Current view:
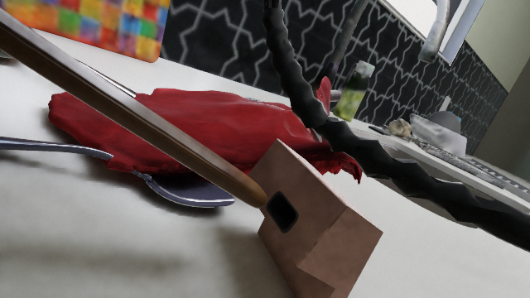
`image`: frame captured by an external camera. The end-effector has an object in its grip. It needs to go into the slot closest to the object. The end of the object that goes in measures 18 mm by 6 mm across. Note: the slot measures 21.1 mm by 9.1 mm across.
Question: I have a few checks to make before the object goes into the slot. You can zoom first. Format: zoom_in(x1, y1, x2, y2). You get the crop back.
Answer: zoom_in(90, 80, 290, 280)
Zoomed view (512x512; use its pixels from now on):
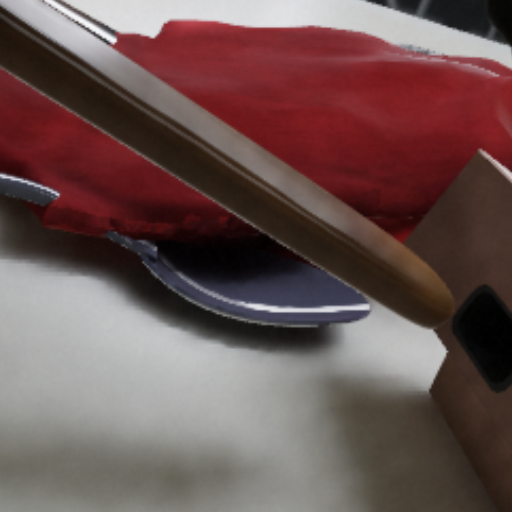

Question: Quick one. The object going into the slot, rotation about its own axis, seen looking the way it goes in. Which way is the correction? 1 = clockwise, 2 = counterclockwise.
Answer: 2

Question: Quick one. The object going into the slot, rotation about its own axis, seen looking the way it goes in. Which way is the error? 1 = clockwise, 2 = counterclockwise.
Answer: 1

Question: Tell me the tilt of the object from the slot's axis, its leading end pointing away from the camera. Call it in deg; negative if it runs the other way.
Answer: 4.6

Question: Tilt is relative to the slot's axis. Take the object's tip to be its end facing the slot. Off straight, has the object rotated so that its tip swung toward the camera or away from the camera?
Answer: Away from the camera

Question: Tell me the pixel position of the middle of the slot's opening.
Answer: [490, 335]

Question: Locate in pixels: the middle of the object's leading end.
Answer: [443, 306]

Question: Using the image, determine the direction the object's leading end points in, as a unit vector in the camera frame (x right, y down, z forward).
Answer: [0.66, 0.51, 0.55]

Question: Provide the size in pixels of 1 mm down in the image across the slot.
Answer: 6.0

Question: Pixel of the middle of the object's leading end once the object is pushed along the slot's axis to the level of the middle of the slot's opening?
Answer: [490, 337]

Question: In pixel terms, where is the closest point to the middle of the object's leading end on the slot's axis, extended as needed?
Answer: [443, 305]
